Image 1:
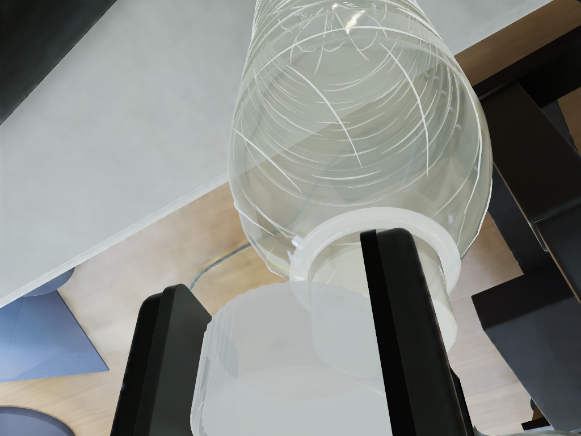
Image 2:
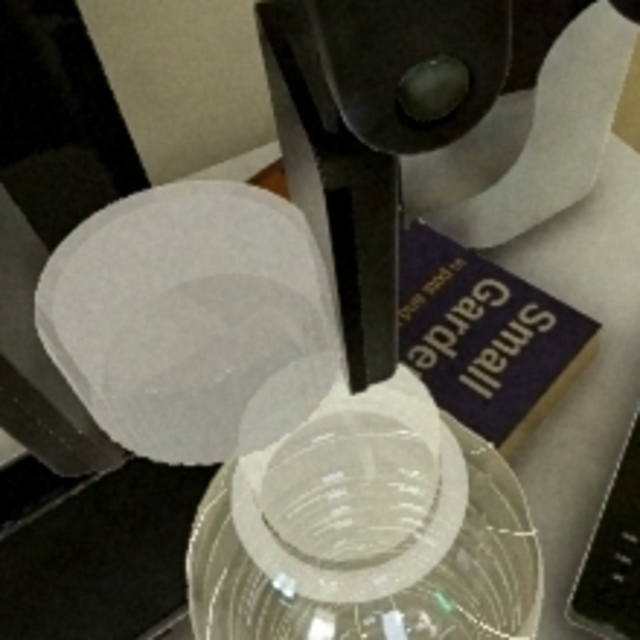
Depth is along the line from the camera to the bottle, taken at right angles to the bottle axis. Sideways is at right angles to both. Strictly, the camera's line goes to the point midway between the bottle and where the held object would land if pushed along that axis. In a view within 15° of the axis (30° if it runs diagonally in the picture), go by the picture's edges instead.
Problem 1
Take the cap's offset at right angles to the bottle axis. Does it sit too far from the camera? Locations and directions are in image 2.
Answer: Yes.
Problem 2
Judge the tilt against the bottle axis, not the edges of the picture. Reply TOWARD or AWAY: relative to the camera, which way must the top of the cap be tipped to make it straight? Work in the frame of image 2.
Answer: TOWARD
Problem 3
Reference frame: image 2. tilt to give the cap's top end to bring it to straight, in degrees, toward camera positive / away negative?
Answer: +2°
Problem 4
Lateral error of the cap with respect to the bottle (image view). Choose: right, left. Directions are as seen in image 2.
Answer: Left
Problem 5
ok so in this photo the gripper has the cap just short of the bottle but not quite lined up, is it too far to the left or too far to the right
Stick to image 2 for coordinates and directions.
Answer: too far to the left
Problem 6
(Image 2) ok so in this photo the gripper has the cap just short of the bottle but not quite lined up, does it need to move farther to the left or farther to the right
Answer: farther to the right
